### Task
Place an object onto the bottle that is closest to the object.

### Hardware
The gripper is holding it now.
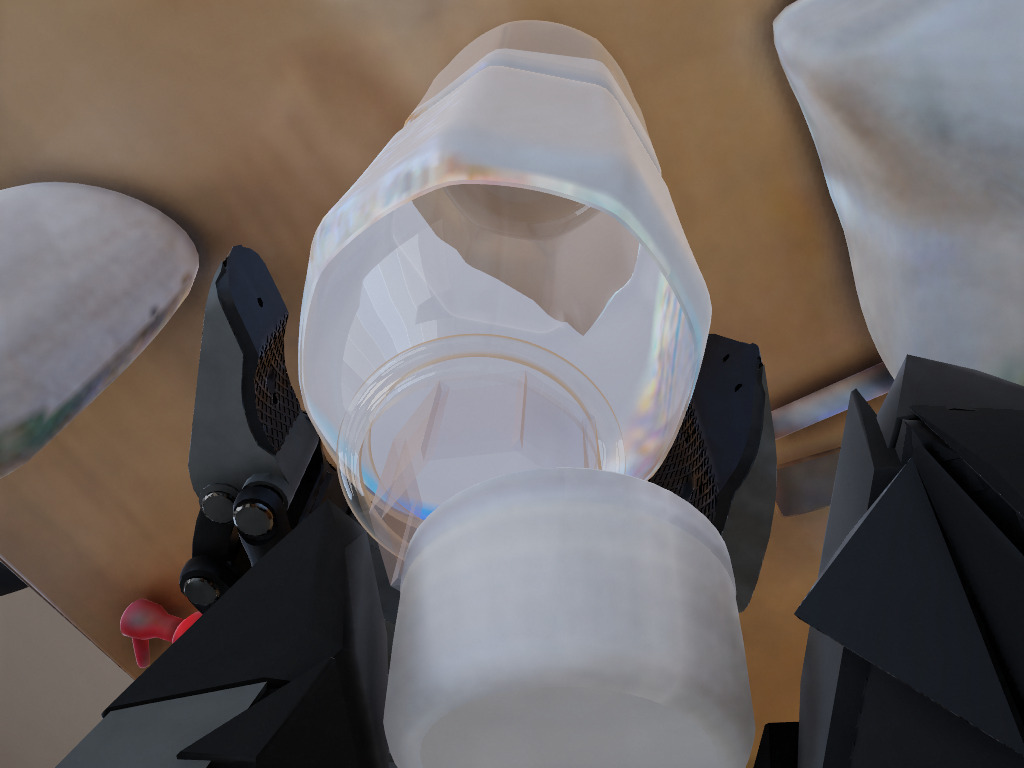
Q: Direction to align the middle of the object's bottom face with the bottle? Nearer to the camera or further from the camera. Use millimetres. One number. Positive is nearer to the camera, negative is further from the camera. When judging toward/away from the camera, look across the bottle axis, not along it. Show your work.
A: Leading end at (565, 577), bottle at (491, 539)
Gap along the axis ≈ 5.7 mm
Pushed straight on, it lands at (565, 538)
Its miss has a component of 6.2 px nearer to the camera
Scale that way ≈ 8.02 px/mm
Offset = 6.2 / 8.02 = 0.8 mm
Answer: -0.8
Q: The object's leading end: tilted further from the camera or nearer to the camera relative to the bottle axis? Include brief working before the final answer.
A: If it were straight, the object would be seen about 41° from end-on
It's seen about 53° from end-on
Its rear end leans 53 - 41 = 12° further from the camera, so its leading end points nearer to the camera
Answer: nearer
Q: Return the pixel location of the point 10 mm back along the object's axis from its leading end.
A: (566, 675)
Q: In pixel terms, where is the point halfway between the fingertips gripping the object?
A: (567, 578)
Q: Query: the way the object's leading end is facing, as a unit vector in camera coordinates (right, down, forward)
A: [0.04, -0.65, 0.76]
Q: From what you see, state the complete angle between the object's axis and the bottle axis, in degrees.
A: 12
